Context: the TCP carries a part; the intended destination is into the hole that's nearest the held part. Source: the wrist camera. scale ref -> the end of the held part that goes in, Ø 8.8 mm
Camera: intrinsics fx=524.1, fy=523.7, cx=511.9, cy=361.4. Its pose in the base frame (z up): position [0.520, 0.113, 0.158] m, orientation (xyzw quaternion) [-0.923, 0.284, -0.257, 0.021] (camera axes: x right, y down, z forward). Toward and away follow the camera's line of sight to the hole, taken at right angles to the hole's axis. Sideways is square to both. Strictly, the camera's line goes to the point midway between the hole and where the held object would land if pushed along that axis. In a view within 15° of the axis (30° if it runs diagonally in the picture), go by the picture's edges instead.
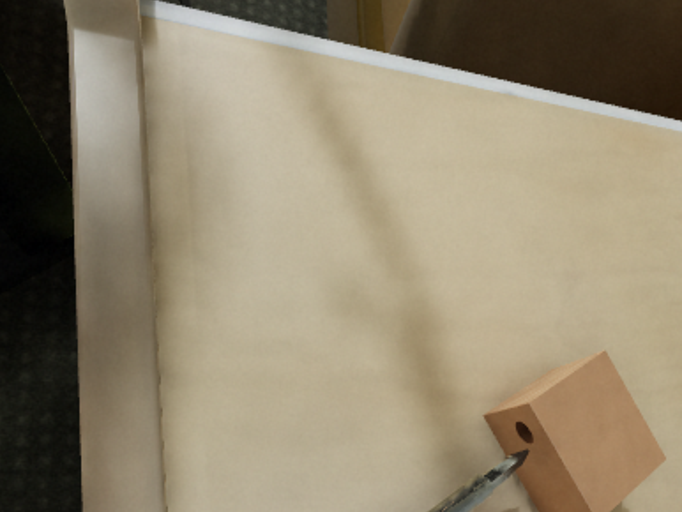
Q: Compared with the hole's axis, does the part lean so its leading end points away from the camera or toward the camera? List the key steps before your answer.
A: If it were straight, the part would be seen about 65° from end-on
It's seen about 58° from end-on
Its tail end leans 65 - 58 = 7° toward the camera, so its leading end points away from the camera
Final answer: Away
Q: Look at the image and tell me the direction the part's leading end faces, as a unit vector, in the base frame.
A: [0.99, -0.08, -0.11]
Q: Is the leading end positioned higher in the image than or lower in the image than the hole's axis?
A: Lower
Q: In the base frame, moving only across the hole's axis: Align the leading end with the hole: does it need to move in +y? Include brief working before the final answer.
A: Move down in the image ≈ -6.1 mm, along [-0.06, -0.97, 0.24]
Move away from the camera ≈ 2.8 mm, along [-0.02, -0.24, -0.97]
y: -6.1 × -0.97 + 2.8 × -0.24 = 5.2 mm
Final answer: Yes
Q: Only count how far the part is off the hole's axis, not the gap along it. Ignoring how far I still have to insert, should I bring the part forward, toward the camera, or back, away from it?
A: I should bring it back.
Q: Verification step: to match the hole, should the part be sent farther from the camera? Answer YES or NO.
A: YES
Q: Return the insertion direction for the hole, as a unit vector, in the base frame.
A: [1.00, -0.06, 0.00]
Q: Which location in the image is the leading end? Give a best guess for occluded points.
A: (528, 450)
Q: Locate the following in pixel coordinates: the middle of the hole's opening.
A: (524, 432)
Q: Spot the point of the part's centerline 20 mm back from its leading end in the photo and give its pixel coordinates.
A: (488, 481)
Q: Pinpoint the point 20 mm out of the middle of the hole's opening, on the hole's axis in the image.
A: (483, 462)
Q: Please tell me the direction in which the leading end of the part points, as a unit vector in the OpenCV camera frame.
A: [0.69, -0.43, 0.58]
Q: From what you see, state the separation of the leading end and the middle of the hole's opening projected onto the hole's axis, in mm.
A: 4.4
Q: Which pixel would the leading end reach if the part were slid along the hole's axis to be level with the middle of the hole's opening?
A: (536, 444)
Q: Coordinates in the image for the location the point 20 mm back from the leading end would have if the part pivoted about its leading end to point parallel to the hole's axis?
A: (486, 481)
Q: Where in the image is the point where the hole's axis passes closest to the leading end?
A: (515, 438)
